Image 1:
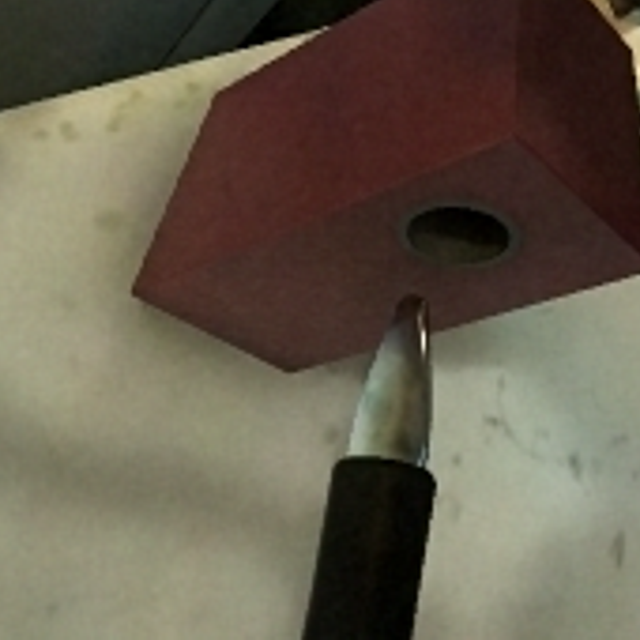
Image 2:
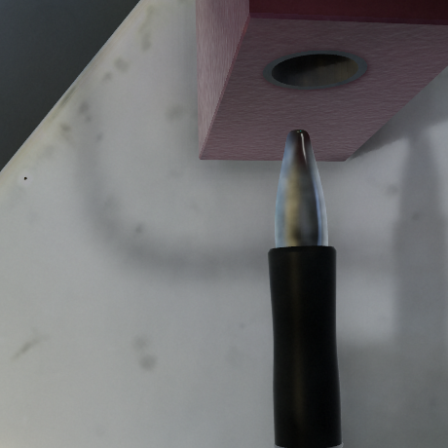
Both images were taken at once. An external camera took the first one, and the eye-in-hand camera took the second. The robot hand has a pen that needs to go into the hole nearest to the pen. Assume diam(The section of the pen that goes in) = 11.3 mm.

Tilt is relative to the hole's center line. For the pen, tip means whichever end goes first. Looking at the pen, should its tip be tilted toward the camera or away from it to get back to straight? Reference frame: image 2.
away

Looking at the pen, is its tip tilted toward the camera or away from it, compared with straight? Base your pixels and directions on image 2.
toward

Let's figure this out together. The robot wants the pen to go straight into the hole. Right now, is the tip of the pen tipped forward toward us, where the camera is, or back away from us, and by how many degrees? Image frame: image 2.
Forward toward us, 4 degrees.

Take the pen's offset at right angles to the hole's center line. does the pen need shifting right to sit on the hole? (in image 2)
yes

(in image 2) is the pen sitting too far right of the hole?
no

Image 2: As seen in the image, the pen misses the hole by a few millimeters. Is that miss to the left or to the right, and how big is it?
To the left, 3.0 mm

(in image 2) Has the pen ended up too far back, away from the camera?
Yes

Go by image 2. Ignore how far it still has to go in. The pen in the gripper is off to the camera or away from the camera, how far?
Away from the camera, 4.0 mm.

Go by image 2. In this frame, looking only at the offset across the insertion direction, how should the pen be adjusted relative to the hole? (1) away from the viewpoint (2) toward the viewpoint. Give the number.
2
